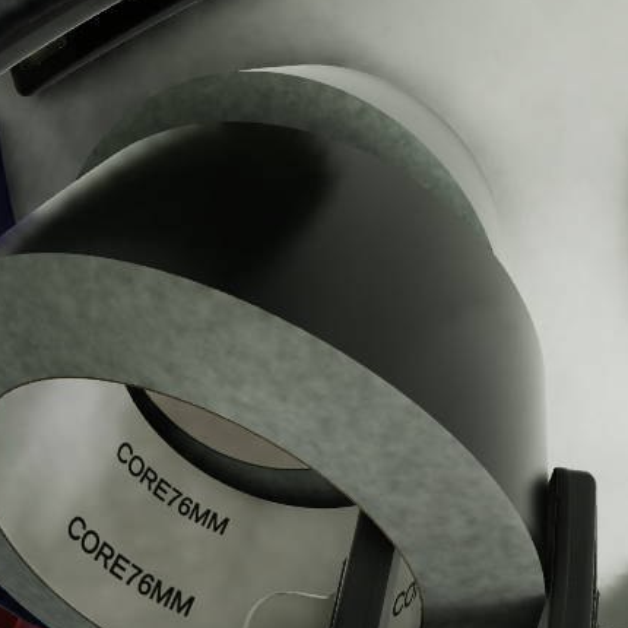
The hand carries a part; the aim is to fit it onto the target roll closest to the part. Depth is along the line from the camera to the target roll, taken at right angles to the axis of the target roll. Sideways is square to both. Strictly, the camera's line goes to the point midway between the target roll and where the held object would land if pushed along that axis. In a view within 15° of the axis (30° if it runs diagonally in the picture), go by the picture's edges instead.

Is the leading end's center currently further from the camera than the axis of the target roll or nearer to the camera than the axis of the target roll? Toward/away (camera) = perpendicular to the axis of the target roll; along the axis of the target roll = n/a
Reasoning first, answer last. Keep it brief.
Leading end at (272, 382), target roll at (258, 321)
Gap along the axis ≈ 10.8 mm
Pushed straight on, it lands at (286, 361)
Its miss has a component of 13.2 px further from the camera
Scale that way ≈ 3.83 px/mm
Offset = 13.2 / 3.83 = 3.4 mm
So: Further
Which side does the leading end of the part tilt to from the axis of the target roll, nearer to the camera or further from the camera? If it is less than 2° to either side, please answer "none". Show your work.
If it were straight, the part would be seen about 33° from end-on
It's seen about 43° from end-on
Its tail end leans 43 - 33 = 10° further from the camera, so its leading end points nearer to the camera
So: Nearer
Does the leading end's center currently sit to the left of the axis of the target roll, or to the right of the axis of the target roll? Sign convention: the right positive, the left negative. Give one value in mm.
10.4
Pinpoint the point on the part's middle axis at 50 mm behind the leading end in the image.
(182, 567)
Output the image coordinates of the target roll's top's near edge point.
(410, 128)
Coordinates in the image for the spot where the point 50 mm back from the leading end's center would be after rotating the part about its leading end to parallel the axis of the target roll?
(175, 526)
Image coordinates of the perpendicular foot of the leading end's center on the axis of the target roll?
(241, 340)
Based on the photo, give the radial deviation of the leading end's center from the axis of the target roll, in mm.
11.0 mm
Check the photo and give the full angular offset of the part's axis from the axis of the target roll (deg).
11°
